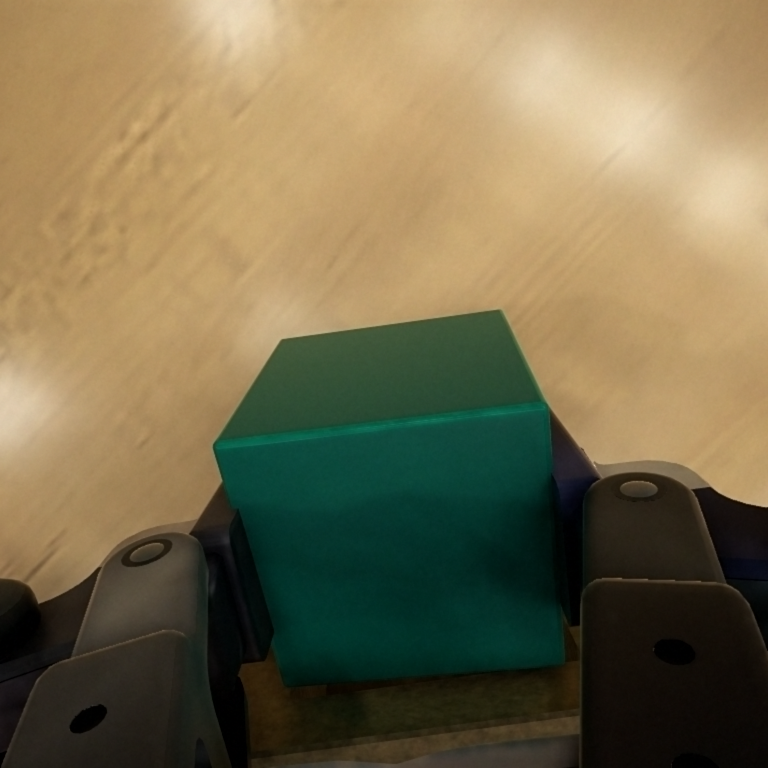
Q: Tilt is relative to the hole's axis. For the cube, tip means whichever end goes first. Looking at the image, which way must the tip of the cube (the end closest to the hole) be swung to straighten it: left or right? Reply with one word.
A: left
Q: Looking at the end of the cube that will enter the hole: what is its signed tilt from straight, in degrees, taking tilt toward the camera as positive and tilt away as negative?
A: -6°
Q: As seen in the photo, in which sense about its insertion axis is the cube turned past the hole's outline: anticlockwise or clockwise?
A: clockwise
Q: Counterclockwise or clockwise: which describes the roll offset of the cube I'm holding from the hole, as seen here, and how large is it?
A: Clockwise, 6°.
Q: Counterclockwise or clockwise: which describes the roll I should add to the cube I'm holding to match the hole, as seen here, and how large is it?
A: Counterclockwise, 6°.
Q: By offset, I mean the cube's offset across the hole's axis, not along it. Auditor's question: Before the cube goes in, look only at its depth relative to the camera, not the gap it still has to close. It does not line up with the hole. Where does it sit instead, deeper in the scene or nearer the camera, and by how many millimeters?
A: Nearer the camera, 2 mm
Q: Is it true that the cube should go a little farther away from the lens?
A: Yes
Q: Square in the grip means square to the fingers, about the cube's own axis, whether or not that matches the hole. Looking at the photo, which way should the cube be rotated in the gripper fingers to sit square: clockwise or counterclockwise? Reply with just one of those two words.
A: counterclockwise
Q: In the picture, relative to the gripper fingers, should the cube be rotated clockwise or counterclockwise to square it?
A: It should be rotated counterclockwise.
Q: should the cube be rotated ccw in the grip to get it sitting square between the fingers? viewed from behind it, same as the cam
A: yes
